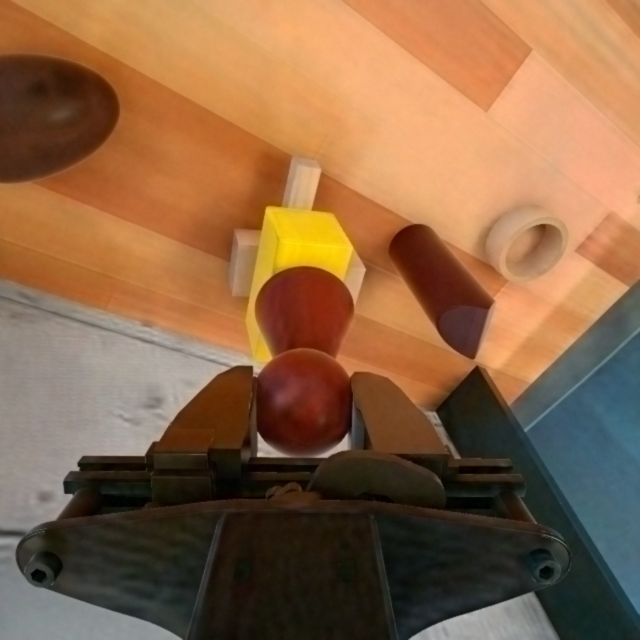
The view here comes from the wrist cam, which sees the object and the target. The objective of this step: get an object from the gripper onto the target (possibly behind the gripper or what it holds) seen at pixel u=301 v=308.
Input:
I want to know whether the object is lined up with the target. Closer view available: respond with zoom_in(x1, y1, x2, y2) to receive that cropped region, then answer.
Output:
zoom_in(130, 150, 510, 530)
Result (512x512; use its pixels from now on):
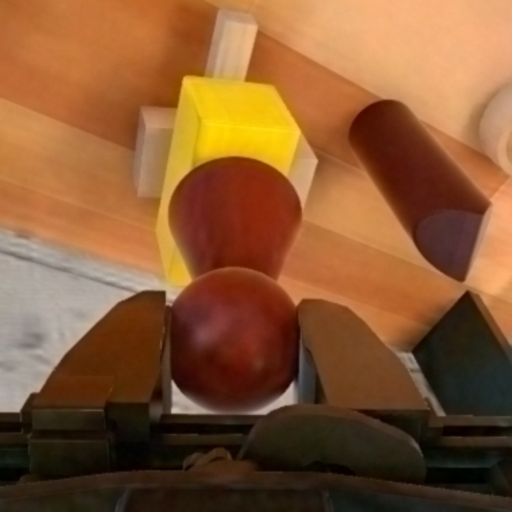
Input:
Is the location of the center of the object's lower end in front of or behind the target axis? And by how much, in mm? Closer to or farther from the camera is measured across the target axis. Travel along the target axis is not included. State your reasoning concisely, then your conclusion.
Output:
Leading end at [235, 216], target at [230, 213]
Gap along the axis ≈ 5.5 mm
Pushed straight on, it lands at [231, 205]
Its miss has a component of 7.2 px toward the viewer
Scale that way ≈ 2.66 px/mm
Offset = 7.2 / 2.66 = 2.7 mm
Answer: 2.7 mm in front
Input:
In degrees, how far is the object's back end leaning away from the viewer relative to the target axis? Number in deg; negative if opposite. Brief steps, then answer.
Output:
Leading end at [235, 216]
50 mm back along its center line: [233, 324]
If it were straight, that would be at [280, 341]
The difference has a component of 26.7 px toward the viewer
At about 2.92 px/mm, that's 26.7 / 2.92 = 9.1 mm
Its back end leans asin(9.1 / 50) = 10° that way, so its leading end points away from the viewer
Answer: -10
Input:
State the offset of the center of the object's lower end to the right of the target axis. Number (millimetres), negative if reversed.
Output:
0.9
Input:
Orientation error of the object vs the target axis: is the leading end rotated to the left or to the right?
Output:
Right
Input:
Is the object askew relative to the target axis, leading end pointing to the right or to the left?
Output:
Right
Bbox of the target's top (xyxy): [166, 120, 303, 288]
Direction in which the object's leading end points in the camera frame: [-0.02, -0.51, 0.86]
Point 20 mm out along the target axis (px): [245, 255]
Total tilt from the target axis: 15°
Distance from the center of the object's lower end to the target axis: 2.9 mm
